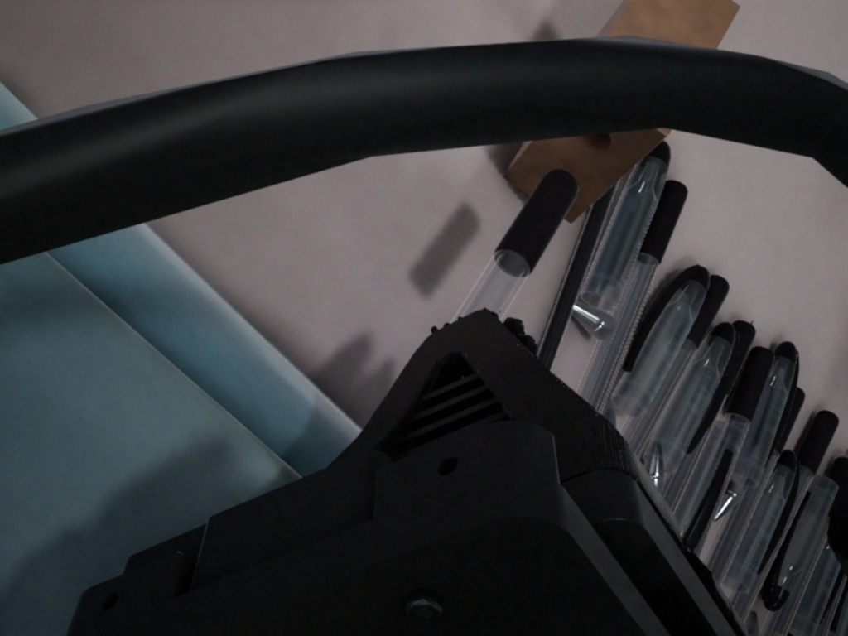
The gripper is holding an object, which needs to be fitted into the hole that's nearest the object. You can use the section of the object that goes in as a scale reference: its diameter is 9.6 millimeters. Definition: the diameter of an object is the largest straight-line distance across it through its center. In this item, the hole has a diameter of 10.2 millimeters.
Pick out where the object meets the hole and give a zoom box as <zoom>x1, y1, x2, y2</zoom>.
<zoom>460, 70, 710, 320</zoom>
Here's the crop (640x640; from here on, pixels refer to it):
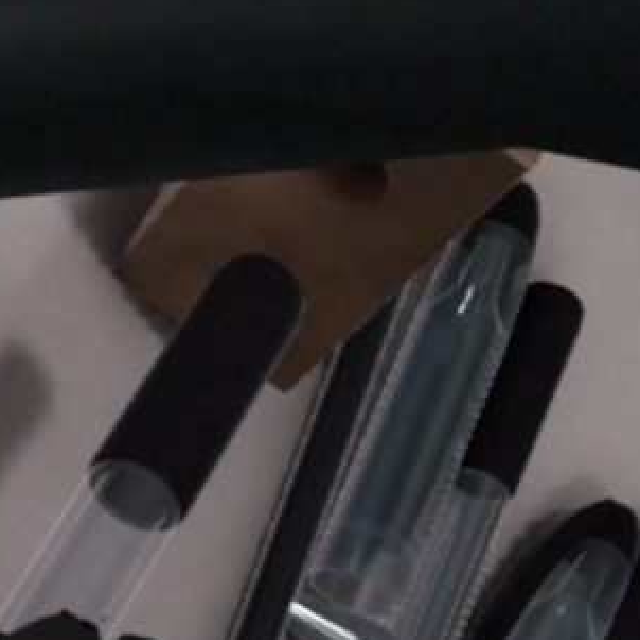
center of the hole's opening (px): (338, 167)
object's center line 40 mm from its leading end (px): (77, 588)
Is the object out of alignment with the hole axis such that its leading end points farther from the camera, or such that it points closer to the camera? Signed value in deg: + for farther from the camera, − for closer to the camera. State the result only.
9
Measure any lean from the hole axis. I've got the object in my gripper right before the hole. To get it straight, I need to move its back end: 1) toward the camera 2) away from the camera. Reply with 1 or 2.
2
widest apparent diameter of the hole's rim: 107 px
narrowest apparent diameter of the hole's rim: 65 px
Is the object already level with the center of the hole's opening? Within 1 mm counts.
no
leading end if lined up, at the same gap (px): (266, 289)
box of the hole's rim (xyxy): [290, 128, 387, 205]
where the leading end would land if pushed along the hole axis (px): (337, 163)
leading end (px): (264, 285)
